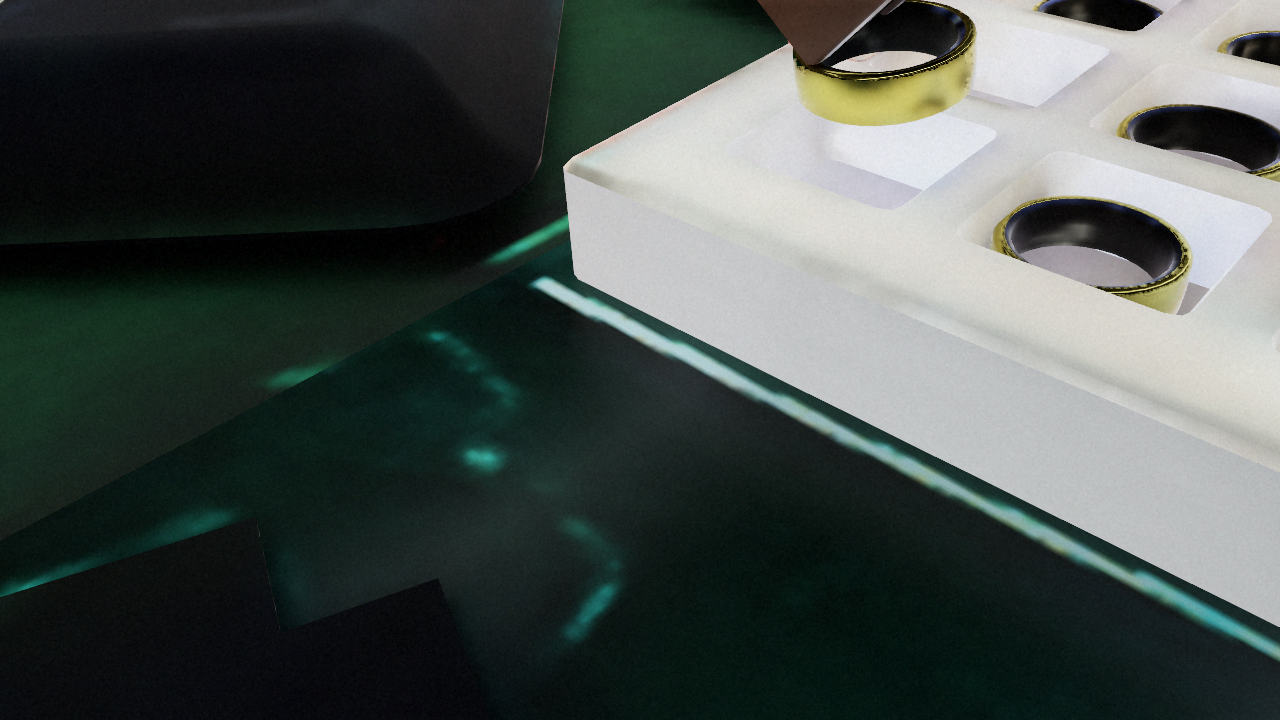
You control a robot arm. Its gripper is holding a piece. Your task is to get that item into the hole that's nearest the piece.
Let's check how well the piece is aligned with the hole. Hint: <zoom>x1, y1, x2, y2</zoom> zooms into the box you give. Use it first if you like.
<zoom>540, 0, 1110, 570</zoom>
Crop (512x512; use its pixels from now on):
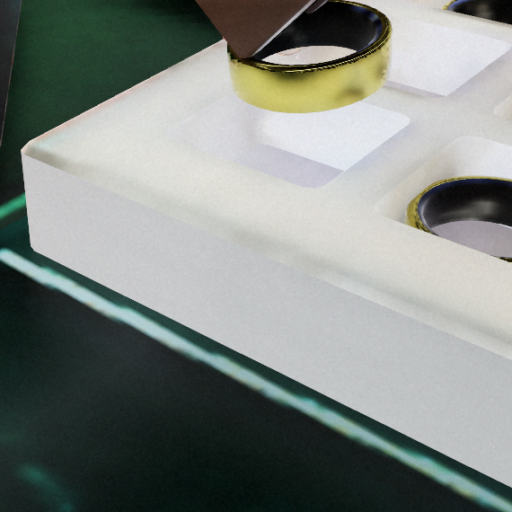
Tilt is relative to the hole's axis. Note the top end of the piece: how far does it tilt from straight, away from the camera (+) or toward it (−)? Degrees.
-3.1°
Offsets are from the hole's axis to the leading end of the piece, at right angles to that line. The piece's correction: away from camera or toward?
Toward the camera.
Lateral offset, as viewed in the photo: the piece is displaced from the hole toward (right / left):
Right
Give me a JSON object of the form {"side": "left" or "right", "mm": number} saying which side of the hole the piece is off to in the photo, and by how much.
{"side": "right", "mm": 2.6}
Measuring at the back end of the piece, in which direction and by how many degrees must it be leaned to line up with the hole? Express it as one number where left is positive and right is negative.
-6.6°
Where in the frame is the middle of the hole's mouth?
(287, 126)
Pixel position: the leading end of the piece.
(309, 76)
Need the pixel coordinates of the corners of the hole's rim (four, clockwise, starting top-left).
(161, 134), (264, 74), (413, 118), (315, 190)
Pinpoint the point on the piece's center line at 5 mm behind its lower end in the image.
(308, 45)
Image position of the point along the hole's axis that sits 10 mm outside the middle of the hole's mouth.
(292, 64)
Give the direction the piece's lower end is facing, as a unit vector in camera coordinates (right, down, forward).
[0.17, 0.76, 0.63]
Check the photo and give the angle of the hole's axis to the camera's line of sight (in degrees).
63.4 degrees
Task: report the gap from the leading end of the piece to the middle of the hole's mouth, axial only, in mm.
7.3 mm
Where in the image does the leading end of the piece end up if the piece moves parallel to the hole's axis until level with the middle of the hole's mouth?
(305, 121)
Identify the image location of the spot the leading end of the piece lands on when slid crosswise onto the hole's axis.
(291, 81)
